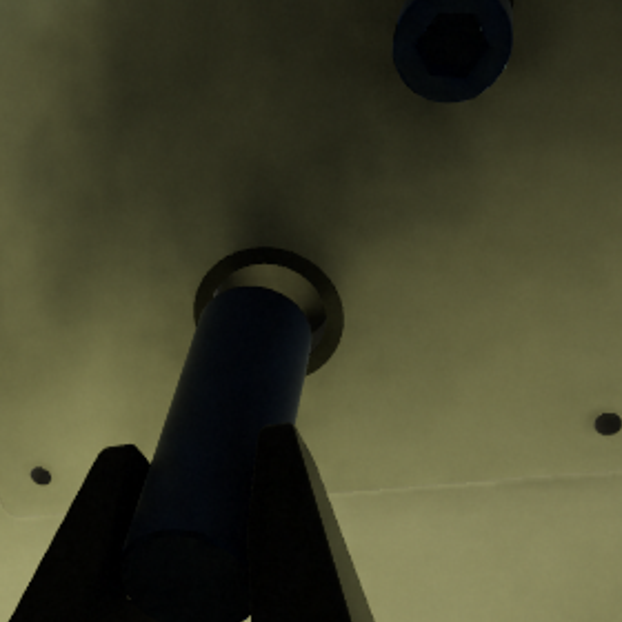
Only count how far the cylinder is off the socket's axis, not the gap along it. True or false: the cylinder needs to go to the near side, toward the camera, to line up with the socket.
False
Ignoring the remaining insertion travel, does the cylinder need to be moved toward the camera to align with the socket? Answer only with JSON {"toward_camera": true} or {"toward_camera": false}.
{"toward_camera": false}
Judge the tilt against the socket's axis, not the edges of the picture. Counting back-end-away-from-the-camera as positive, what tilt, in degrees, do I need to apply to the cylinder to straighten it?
-5 degrees
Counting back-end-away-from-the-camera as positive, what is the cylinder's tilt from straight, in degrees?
5 degrees
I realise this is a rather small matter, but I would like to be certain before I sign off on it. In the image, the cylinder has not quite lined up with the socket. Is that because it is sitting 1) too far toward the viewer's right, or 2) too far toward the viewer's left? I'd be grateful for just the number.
2
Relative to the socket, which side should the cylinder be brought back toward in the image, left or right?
Right
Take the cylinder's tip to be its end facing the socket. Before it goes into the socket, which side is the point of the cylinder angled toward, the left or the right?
It's angled toward the left.
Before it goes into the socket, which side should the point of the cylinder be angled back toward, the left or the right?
It should be angled back toward the right.
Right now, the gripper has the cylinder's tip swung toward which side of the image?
Left
